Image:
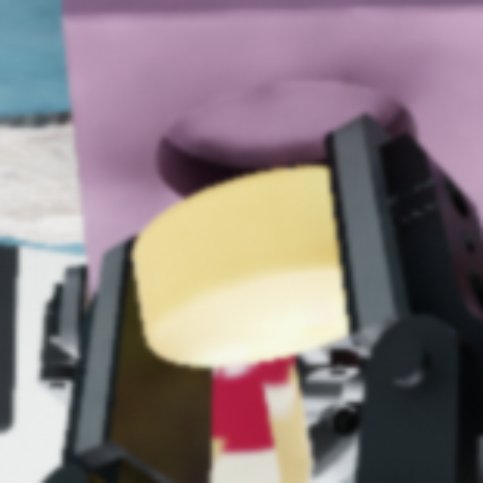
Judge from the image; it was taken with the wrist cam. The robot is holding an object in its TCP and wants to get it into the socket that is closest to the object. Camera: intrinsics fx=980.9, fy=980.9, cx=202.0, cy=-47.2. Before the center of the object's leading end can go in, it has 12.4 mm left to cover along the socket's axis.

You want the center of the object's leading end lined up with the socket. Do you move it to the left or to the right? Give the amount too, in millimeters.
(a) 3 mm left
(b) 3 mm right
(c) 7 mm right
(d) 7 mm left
c
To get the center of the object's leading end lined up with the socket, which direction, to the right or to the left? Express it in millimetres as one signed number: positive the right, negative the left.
7
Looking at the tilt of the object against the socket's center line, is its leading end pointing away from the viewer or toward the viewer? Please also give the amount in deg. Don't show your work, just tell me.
4 degrees toward
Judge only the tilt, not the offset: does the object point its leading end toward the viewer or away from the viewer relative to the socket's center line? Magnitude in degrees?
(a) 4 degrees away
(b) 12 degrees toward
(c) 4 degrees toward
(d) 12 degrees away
c
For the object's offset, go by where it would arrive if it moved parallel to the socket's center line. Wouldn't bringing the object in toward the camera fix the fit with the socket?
No
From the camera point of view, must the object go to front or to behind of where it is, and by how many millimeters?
To behind, 3 mm
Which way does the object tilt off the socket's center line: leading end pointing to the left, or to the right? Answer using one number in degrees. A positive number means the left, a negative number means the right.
8
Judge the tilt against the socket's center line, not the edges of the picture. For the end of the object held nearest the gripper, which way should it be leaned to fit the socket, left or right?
left
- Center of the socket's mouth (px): (286, 154)
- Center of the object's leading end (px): (253, 219)
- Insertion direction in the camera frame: [-0.07, -0.74, 0.67]
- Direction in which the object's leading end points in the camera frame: [-0.20, -0.76, 0.62]
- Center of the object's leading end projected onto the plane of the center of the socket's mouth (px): (245, 151)
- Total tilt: 8 degrees
